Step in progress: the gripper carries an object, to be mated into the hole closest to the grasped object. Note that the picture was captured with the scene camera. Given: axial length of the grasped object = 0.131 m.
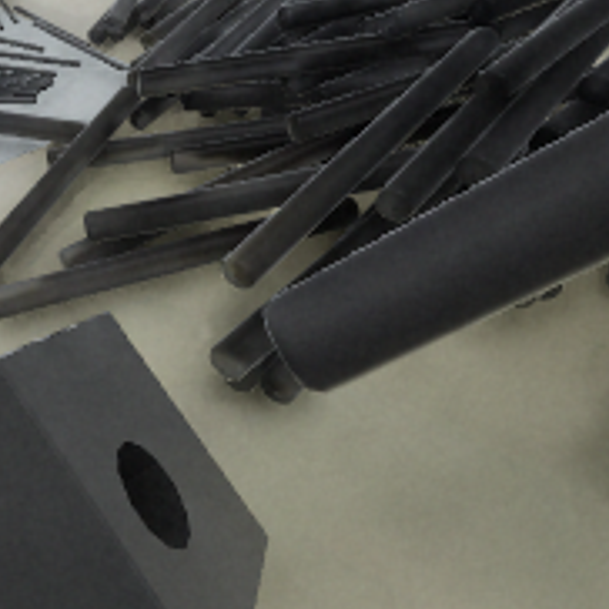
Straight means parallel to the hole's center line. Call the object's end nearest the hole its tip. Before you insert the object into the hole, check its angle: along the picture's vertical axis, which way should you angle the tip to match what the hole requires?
Down

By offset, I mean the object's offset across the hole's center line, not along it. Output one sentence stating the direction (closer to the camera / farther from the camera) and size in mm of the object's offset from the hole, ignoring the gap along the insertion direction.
The object is 2.1 mm closer to the camera.

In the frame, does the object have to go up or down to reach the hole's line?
It has to go down in the frame.
